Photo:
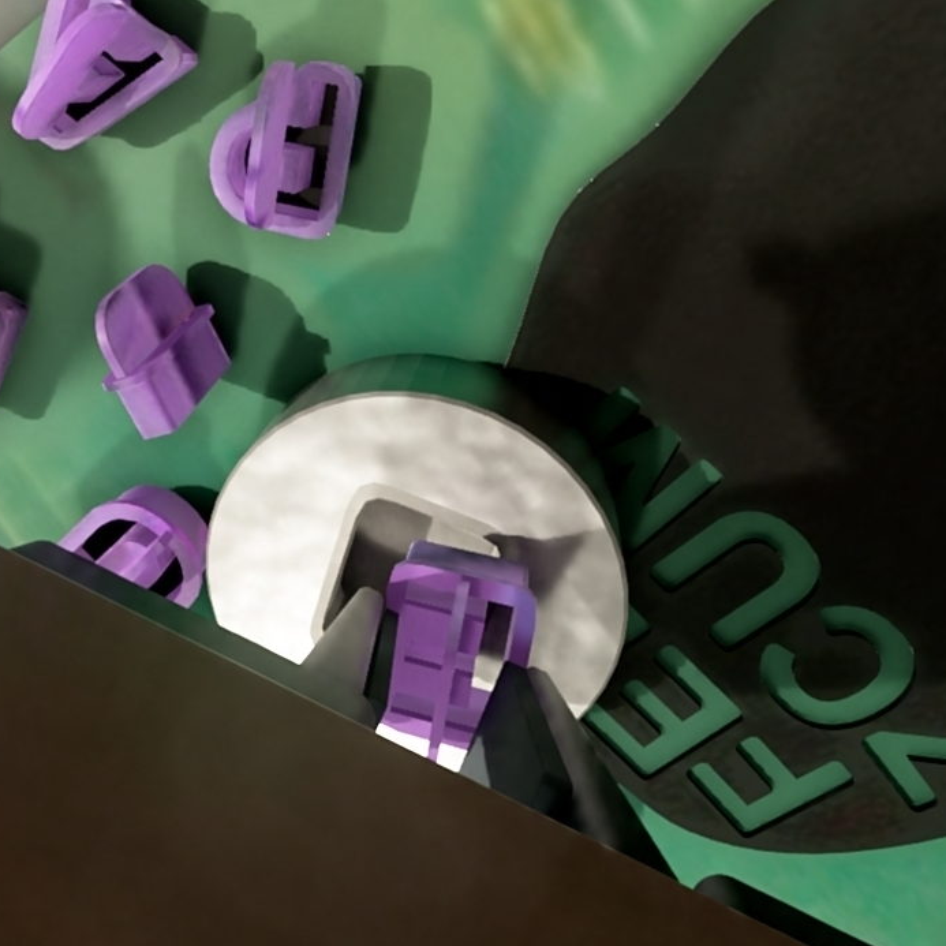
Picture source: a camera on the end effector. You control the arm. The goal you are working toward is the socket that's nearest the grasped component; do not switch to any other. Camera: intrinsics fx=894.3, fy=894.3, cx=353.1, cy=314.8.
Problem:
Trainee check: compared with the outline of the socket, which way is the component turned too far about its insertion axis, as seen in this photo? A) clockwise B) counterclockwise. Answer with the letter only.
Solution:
B
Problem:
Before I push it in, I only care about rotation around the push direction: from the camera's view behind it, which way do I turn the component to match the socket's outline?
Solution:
Clockwise
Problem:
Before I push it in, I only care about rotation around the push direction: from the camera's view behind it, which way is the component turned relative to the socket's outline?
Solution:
Counterclockwise
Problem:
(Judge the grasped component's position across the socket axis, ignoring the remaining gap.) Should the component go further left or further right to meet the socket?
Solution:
left
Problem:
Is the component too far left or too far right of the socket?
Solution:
right
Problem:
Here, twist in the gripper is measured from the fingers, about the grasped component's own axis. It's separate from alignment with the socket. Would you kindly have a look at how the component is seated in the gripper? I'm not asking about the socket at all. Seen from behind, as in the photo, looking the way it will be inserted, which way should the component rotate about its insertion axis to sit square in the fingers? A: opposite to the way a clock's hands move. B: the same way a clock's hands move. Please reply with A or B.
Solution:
B
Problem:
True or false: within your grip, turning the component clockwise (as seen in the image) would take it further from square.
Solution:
False
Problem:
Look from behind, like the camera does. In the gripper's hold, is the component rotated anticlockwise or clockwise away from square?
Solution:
It's rotated anticlockwise by 14 degrees.
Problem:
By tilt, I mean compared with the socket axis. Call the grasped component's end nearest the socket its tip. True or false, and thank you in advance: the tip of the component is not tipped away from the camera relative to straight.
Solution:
False
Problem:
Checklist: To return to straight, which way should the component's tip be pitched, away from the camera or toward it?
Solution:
The tip should be pitched 4° toward the camera.
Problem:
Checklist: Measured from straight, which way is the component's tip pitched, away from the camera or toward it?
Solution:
The tip is pitched 4° away from the camera.
